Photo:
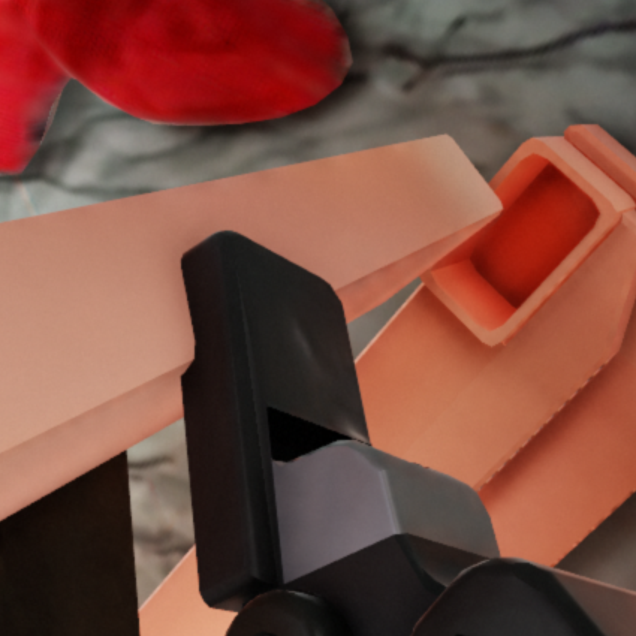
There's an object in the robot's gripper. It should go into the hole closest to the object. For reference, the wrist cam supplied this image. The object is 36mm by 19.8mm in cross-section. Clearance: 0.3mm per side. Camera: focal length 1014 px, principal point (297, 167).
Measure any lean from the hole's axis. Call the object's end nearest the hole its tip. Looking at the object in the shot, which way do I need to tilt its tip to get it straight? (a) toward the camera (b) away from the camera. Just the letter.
a
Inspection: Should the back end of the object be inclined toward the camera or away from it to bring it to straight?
The back end should be inclined 2° away from the camera.
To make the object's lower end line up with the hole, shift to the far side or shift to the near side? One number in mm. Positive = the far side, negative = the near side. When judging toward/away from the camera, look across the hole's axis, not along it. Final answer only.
-16.0
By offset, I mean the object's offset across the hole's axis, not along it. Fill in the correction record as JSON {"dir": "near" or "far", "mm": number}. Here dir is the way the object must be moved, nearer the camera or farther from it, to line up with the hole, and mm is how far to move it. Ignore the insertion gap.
{"dir": "near", "mm": 16.0}
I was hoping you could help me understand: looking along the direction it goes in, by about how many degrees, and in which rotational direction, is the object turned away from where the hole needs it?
11° clockwise
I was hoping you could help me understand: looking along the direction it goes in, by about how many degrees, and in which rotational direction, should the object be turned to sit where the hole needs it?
11° counterclockwise
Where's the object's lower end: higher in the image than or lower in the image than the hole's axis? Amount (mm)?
Higher, 9.6 mm
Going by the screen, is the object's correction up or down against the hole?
The correction is down on the screen.
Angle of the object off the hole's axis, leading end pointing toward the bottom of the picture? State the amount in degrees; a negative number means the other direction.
-4
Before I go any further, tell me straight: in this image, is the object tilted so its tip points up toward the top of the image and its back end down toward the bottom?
Yes
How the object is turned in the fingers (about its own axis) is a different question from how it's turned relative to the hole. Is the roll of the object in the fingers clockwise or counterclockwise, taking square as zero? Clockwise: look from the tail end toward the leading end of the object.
Counterclockwise
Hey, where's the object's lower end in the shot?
(410, 221)
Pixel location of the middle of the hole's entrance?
(511, 243)
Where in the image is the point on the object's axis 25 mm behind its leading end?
(363, 240)
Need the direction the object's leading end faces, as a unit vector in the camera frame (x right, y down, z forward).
[0.44, -0.09, 0.89]
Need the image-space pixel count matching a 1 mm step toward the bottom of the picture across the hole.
4.8
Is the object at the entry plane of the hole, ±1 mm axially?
No
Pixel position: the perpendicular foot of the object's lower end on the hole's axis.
(494, 249)
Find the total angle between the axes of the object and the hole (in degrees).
5 degrees
